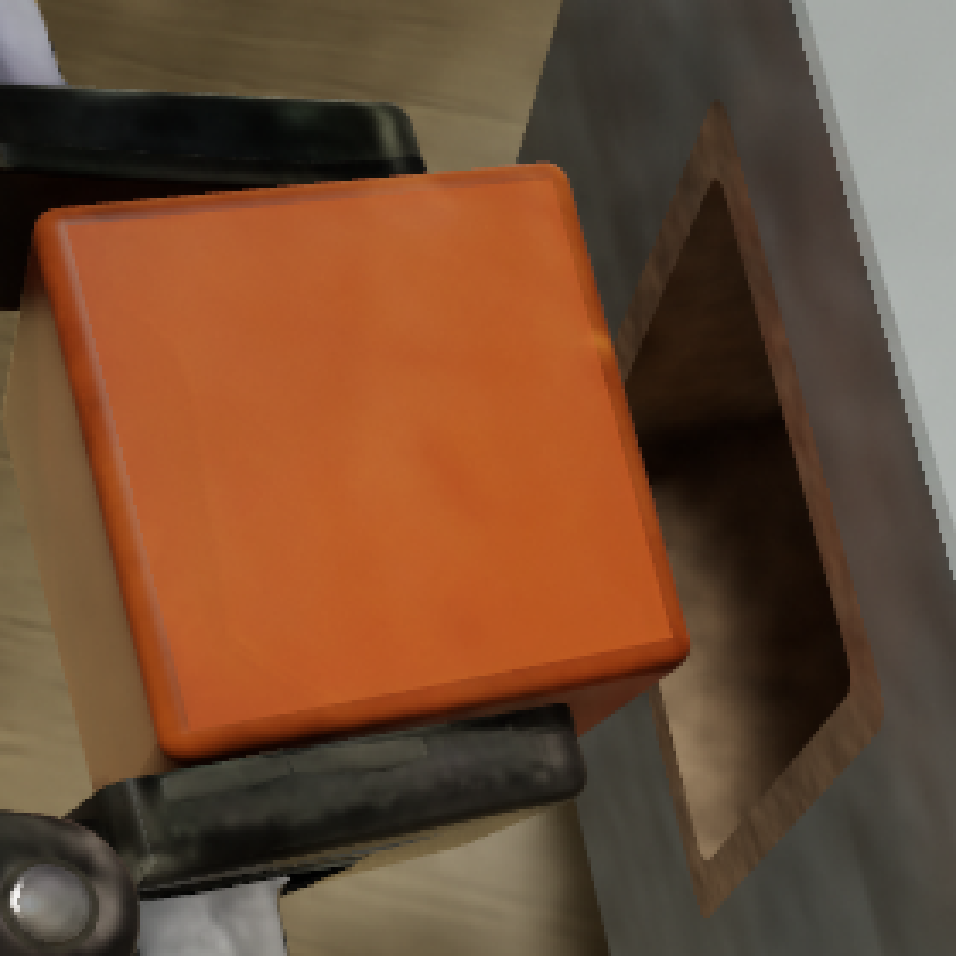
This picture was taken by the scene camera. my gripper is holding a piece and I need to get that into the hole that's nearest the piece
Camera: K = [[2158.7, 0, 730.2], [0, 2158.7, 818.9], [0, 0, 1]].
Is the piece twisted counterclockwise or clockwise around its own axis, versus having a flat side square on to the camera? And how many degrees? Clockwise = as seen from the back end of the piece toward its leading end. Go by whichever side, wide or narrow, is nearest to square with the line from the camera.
counterclockwise, 15°
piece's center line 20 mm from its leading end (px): (323, 524)

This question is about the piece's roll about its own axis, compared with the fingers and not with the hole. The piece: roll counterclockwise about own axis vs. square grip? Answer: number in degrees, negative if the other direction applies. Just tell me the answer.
-1
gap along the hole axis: 11.2 mm
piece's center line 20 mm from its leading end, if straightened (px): (316, 512)

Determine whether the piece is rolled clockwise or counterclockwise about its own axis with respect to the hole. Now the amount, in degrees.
clockwise, 10°

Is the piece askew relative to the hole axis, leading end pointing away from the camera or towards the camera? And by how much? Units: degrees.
away, 5°

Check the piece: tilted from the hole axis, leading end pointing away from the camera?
yes

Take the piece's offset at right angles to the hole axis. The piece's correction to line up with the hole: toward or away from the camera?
Toward

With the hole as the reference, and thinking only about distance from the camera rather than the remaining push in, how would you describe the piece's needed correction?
Closer to the camera
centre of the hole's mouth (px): (709, 544)
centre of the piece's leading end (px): (561, 488)
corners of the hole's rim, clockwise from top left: (717, 166), (855, 686), (703, 867), (599, 438)
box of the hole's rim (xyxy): [599, 166, 855, 867]

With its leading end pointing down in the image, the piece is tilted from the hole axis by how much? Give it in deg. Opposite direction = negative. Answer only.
-3
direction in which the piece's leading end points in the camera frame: [0.90, -0.20, 0.39]

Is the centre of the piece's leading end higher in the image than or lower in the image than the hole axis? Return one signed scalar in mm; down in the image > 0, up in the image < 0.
-5.8

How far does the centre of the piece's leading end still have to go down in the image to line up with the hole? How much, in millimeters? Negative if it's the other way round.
5.8
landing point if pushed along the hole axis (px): (691, 475)
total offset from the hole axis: 6.5 mm
